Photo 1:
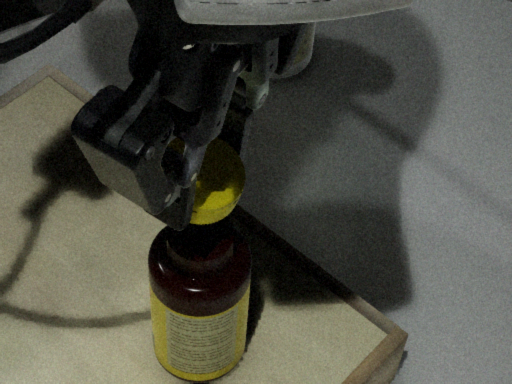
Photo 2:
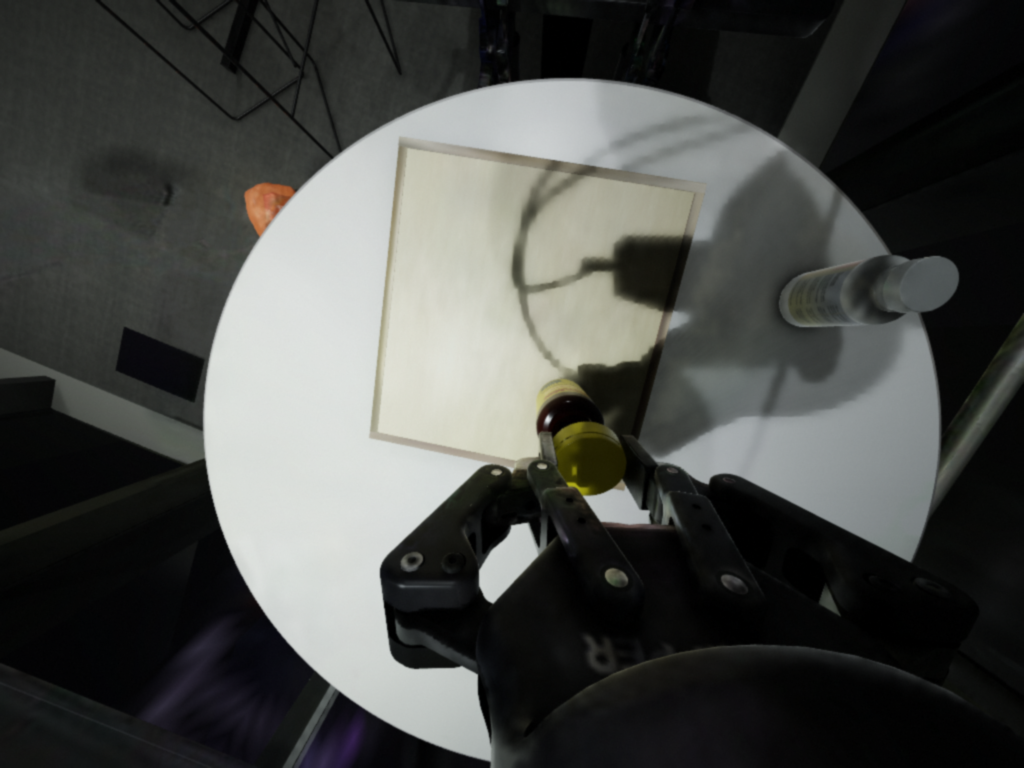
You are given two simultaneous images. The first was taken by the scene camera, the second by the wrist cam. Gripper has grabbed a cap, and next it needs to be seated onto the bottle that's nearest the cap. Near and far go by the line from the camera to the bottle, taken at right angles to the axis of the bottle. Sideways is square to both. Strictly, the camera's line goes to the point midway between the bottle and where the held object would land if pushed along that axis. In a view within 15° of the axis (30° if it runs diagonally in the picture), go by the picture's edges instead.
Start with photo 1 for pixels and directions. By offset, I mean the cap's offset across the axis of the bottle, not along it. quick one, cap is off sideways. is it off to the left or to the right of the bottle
to the left
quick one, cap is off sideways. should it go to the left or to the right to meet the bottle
to the right
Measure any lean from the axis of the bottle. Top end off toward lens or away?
toward
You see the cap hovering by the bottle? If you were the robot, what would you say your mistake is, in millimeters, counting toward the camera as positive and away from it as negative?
-3 mm
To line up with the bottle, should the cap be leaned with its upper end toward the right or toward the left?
Its upper end should be leaned toward the left.
